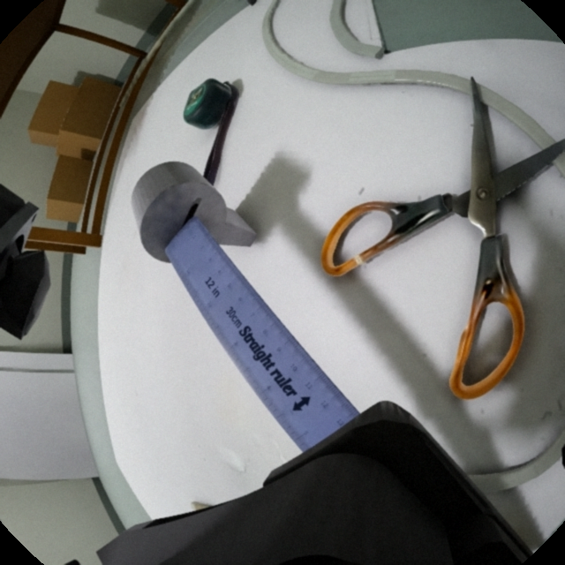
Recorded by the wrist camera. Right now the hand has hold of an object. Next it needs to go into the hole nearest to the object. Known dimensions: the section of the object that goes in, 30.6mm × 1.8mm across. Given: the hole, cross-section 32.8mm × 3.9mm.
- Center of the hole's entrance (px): (185, 226)
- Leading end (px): (179, 232)
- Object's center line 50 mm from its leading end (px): (215, 287)
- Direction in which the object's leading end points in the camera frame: [-0.61, -0.68, 0.42]
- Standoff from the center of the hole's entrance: 1.0 mm
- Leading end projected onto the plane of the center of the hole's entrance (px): (178, 231)
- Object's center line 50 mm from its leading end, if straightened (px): (209, 284)
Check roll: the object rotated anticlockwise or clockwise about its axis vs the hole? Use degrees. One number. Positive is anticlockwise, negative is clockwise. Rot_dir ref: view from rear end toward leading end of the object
-19
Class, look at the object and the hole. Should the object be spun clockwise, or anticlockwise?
anticlockwise
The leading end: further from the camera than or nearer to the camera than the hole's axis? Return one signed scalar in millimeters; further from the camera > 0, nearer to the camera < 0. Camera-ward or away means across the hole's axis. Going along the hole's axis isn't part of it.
0.9
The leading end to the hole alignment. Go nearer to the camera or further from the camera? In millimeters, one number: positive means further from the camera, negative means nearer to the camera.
-0.9
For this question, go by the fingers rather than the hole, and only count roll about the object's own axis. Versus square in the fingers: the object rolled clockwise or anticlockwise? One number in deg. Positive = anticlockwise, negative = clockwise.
-2
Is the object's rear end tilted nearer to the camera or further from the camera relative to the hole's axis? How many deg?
Further, 6°
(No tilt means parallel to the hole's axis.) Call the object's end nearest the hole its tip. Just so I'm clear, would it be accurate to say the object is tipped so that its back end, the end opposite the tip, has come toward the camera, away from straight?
No
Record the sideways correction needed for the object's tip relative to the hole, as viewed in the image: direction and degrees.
Right, 2°
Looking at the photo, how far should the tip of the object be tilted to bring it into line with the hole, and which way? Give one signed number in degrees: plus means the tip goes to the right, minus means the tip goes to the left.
2°
